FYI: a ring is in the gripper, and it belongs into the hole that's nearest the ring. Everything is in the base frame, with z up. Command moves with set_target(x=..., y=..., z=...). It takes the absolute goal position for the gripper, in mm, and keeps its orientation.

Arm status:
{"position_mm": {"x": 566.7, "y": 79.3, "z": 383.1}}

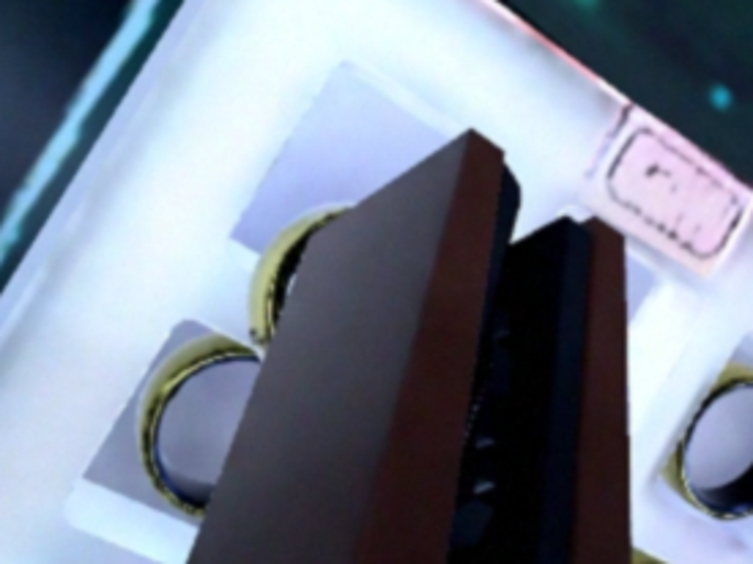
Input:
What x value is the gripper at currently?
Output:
566.7
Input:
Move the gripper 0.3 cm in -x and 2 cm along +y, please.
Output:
set_target(x=563.7, y=99.3, z=383.1)
